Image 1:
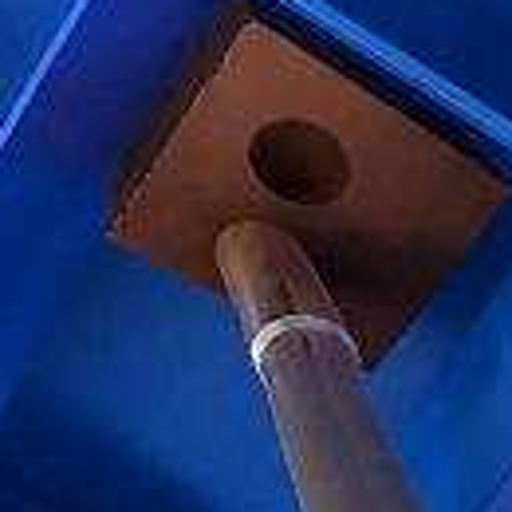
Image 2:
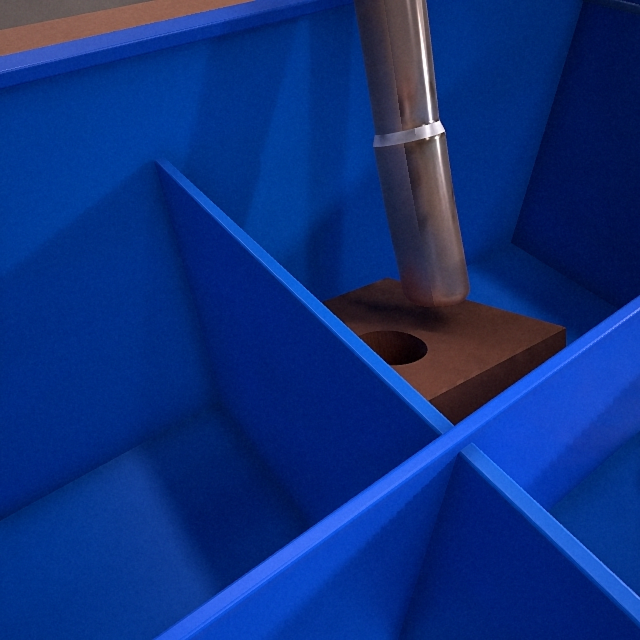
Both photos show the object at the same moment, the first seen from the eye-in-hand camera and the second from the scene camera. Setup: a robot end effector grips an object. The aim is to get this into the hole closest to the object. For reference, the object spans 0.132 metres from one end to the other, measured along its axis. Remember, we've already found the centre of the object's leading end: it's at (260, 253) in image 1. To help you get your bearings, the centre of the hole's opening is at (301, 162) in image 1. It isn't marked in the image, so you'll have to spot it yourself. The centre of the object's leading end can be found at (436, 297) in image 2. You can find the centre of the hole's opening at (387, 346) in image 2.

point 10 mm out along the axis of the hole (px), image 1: (308, 179)
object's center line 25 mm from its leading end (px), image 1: (281, 307)
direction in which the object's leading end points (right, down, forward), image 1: [-0.24, -0.37, 0.90]
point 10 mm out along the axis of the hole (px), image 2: (382, 312)
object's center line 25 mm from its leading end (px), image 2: (422, 211)
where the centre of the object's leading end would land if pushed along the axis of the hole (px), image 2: (438, 320)
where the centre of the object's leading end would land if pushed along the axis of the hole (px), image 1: (256, 239)
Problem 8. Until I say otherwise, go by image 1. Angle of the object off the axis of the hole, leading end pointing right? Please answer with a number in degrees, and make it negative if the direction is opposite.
-4
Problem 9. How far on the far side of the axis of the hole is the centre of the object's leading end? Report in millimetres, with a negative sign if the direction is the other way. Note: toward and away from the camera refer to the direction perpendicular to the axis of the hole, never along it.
14.6
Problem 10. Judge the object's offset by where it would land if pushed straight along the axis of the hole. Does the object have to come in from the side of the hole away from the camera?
Yes
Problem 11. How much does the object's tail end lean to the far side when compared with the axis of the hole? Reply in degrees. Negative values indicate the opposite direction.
-1
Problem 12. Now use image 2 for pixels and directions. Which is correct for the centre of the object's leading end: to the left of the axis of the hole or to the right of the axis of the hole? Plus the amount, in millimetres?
14.8 mm right
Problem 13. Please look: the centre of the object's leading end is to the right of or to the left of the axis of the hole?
right
